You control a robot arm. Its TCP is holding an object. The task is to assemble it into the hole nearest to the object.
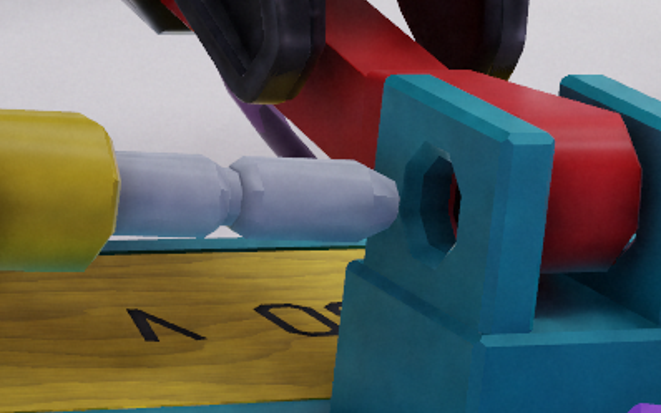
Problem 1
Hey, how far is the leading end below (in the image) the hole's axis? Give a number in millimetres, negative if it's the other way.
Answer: -0.4

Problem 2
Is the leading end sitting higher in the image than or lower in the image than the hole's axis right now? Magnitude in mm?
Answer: 0.4 mm higher

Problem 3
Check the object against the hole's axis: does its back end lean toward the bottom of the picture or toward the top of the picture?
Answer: up

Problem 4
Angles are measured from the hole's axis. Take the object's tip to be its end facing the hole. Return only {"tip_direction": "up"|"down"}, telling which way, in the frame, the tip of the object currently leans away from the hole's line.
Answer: {"tip_direction": "down"}

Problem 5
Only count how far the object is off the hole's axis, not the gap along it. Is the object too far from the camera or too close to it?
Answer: Too far from the camera, by 2.9 mm.

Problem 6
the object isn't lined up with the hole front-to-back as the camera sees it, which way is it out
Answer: back, away from the camera
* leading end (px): [389, 202]
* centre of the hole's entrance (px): [431, 205]
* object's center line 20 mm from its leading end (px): [214, 196]
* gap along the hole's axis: 3.5 mm
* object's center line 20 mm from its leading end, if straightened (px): [213, 205]
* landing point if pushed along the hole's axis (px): [419, 201]
